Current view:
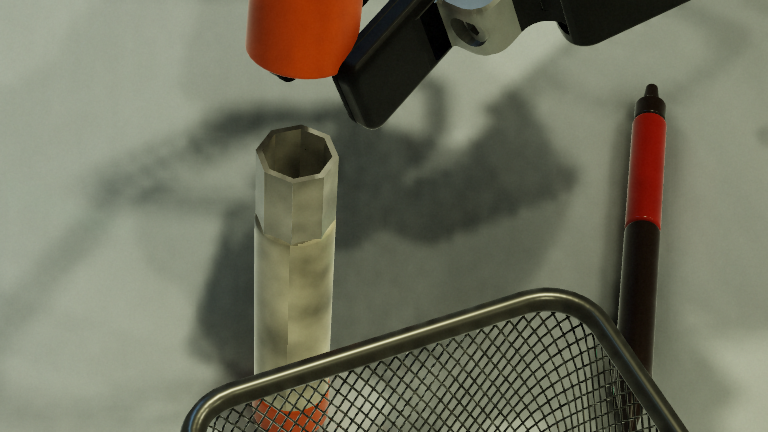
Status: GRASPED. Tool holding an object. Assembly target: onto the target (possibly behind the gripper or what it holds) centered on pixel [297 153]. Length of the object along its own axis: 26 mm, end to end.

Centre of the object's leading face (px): [300, 51]
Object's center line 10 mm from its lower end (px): [304, 11]
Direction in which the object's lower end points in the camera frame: [-0.11, 0.81, 0.58]
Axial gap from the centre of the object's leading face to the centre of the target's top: 36.5 mm
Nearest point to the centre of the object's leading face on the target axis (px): [300, 36]
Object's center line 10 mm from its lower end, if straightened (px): [301, 17]
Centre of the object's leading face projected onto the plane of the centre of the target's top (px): [297, 167]

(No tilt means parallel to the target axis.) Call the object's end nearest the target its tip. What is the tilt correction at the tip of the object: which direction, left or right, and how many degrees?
Right, 3.4°

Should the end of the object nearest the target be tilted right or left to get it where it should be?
right

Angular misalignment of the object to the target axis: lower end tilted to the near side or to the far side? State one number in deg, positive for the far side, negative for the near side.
-12.0

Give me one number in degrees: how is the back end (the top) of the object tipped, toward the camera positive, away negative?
-12.0°

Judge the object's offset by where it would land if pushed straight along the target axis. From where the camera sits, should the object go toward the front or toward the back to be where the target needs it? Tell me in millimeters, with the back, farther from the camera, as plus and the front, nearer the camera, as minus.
+4.8 mm

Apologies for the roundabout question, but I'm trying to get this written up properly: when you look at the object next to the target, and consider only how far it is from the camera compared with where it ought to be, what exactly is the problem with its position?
It's too close to the camera
